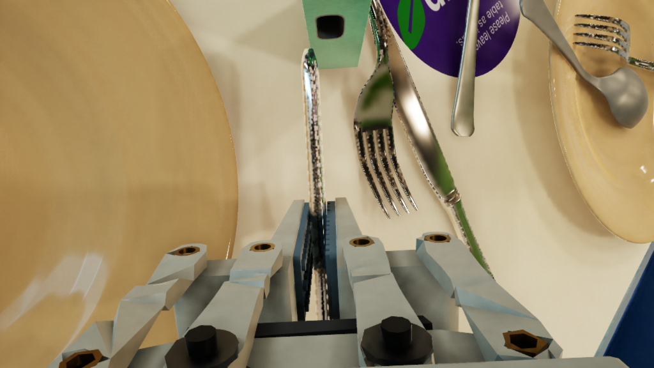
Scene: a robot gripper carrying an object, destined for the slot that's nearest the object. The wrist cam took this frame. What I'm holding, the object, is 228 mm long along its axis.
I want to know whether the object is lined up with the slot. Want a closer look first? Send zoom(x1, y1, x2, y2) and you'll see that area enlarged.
zoom(160, 0, 460, 300)
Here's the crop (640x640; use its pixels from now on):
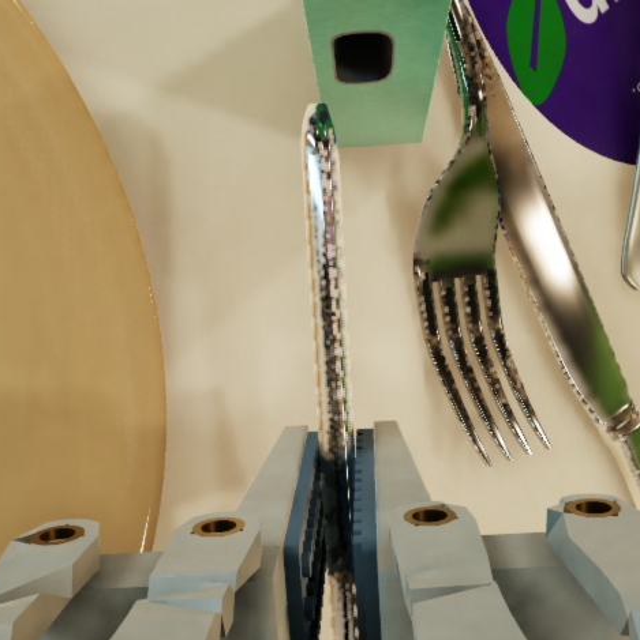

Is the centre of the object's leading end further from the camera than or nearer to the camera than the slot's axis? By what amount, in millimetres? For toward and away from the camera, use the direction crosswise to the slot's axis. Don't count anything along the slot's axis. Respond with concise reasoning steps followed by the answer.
Leading end at (318, 109), slot at (363, 59)
Gap along the axis ≈ 7.0 mm
Pushed straight in, it lands at (315, 67)
Its miss has a component of 4.5 px further from the camera
Scale that way ≈ 2.11 px/mm
Offset = 4.5 / 2.11 = 2.1 mm
=> Further, 2.1 mm

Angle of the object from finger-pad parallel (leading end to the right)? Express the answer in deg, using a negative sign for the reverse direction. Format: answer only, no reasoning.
0

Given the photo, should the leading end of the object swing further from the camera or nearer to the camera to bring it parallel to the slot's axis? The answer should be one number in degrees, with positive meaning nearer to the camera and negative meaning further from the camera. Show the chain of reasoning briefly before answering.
If it were straight, the object would be seen about 73° from end-on
It's seen about 74° from end-on
Its rear end leans 74 - 73 = 1° further from the camera, so its leading end points nearer to the camera
=> -1

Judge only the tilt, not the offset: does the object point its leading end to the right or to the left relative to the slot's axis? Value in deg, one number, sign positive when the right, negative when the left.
1

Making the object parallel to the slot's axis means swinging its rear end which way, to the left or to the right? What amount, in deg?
Right, 1°
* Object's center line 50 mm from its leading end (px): (333, 410)
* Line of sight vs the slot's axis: 71°
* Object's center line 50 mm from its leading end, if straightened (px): (338, 410)
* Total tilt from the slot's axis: 1°
